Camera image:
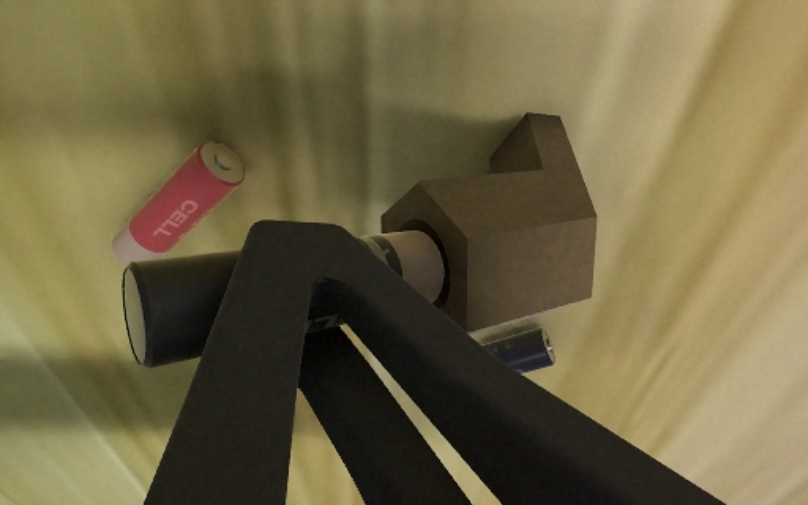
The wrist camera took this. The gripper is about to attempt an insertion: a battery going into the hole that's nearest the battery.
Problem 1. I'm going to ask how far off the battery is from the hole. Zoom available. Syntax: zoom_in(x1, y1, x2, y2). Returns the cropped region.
zoom_in(70, 0, 520, 450)
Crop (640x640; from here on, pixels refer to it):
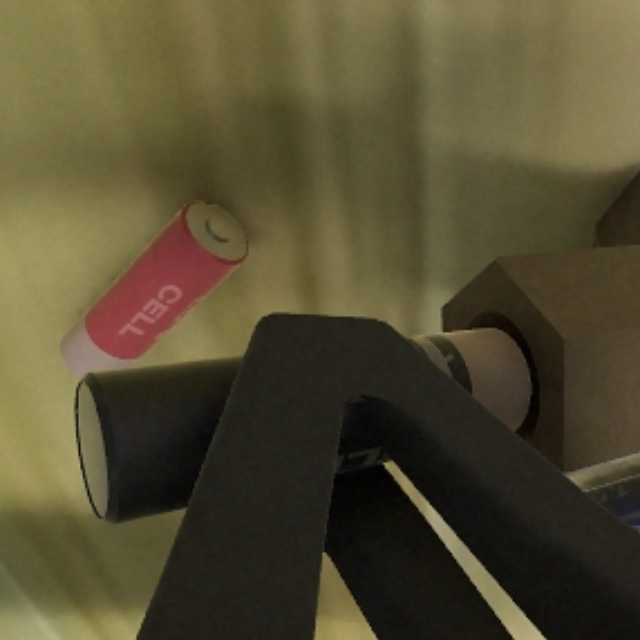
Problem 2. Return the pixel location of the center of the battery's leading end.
[503, 380]
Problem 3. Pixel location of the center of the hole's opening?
[496, 381]
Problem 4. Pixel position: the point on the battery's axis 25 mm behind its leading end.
[336, 408]
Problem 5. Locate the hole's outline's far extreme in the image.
[461, 388]
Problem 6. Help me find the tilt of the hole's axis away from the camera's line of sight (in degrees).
57 degrees
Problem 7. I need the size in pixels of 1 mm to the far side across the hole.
3.9
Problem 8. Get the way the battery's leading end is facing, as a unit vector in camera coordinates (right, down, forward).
[0.79, -0.11, 0.61]
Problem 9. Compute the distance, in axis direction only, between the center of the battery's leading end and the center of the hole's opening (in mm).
1.3 mm
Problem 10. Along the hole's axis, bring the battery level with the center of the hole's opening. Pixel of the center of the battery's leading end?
[511, 378]
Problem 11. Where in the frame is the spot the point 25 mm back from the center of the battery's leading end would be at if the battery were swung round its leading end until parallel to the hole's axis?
[328, 414]
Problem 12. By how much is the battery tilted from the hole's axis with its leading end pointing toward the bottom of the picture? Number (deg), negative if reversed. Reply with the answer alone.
1
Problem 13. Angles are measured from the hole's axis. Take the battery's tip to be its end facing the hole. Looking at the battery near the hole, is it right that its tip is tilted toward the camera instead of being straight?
No
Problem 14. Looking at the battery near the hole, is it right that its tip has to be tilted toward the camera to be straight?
Yes
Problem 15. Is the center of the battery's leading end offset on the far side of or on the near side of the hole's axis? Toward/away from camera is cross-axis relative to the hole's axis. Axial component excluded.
Near side
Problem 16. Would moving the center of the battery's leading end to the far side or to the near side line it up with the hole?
Far side
